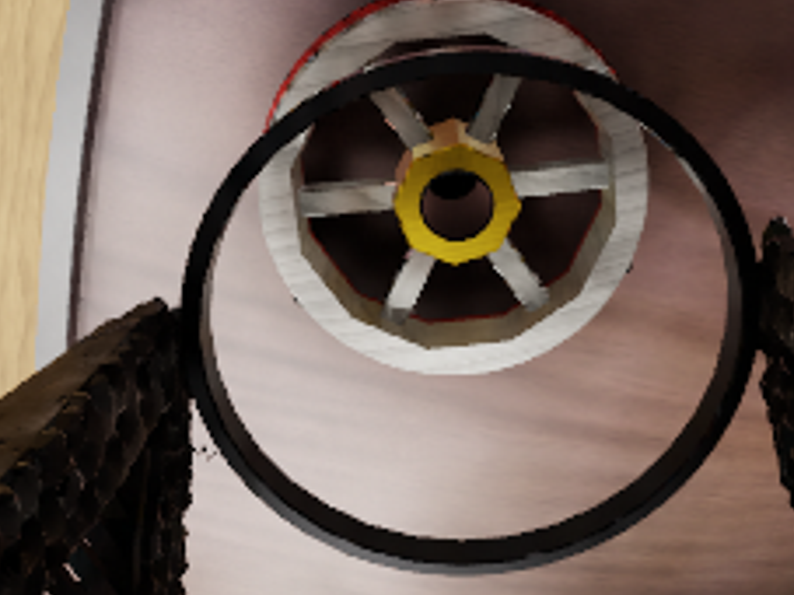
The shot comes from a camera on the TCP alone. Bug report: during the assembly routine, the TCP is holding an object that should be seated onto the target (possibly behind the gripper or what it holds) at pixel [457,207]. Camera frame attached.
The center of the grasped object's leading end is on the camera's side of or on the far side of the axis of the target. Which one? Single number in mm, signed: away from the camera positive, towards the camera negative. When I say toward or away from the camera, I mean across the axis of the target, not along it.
8
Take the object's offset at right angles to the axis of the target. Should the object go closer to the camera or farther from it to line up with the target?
Closer
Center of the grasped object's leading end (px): x=473, y=332
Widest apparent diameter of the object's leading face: 554 px
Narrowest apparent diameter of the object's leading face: 500 px
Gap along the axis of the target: 30 mm
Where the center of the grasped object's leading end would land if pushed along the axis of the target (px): x=461, y=256
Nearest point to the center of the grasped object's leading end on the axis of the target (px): x=468, y=271
